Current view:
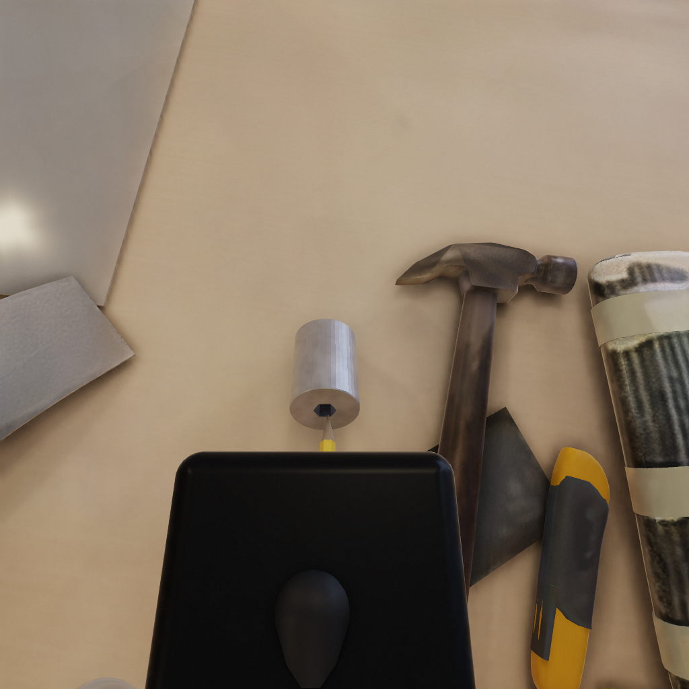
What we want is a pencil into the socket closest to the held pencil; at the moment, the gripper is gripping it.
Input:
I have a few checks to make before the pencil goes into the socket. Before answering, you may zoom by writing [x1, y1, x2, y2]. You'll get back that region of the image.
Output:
[280, 380, 380, 480]
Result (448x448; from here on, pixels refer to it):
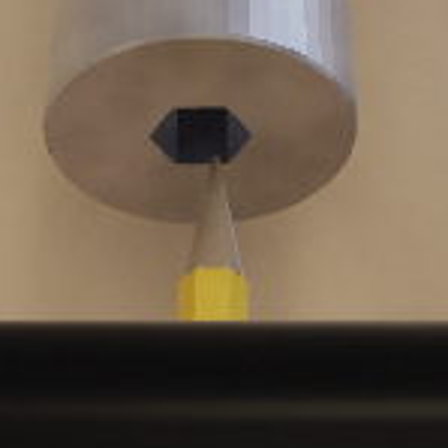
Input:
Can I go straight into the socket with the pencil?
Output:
Not yet. Tilt the pencil's rear end 5° to the near side, pivoting on its leading end. Move the pencil 1.7 mm left. Then guide it straight in.
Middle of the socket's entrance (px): (200, 136)
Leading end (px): (215, 157)
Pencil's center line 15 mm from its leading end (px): (213, 273)
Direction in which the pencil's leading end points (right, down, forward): [-0.01, -0.77, 0.64]
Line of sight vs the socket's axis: 54°
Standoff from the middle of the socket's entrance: 3.4 mm
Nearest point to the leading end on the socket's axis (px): (200, 159)
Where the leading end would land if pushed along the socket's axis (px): (215, 134)
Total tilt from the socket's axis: 5°
